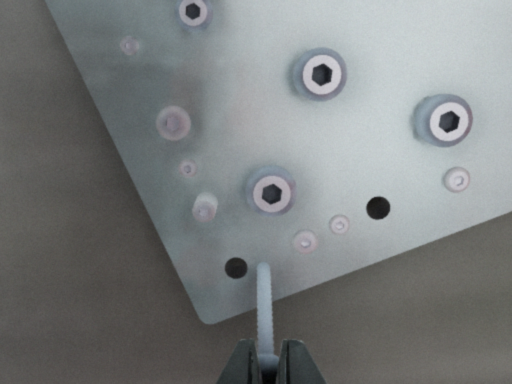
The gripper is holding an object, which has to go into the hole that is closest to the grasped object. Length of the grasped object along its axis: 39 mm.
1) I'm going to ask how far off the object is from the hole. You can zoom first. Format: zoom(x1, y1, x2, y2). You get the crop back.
zoom(190, 220, 320, 350)
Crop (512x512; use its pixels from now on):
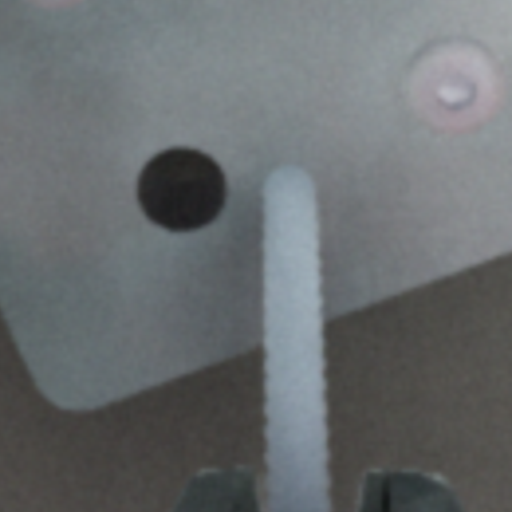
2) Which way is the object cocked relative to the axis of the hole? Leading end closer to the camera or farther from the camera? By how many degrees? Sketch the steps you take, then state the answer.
If it were straight, the object would be seen about 22° from end-on
It's seen about 35° from end-on
Its rear end leans 35 - 22 = 13° farther from the camera, so its leading end points closer to the camera
Answer: closer, 13°
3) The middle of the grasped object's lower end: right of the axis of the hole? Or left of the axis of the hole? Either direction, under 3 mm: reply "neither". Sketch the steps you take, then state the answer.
Leading end at (289, 184), hole at (181, 190)
Gap along the axis ≈ 1.2 mm
Pushed straight in, it lands at (288, 177)
Its miss has a component of 106.9 px right
Scale that way ≈ 15.12 px/mm
Offset = 106.9 / 15.12 = 7.1 mm
Answer: right
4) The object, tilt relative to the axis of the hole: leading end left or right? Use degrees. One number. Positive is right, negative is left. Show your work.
Leading end at (289, 184)
20 mm back along its center line: (295, 388)
If it were straight, that would be at (299, 317)
The difference has a component of 3.7 px left
At about 17.82 px/mm, that's 3.7 / 17.82 = 0.2 mm
Its rear end leans asin(0.2 / 20) = 1° that way, so its leading end points right
Answer: 1
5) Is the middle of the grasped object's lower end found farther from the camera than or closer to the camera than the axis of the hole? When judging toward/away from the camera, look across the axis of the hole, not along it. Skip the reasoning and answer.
closer
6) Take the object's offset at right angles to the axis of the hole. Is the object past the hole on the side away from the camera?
No
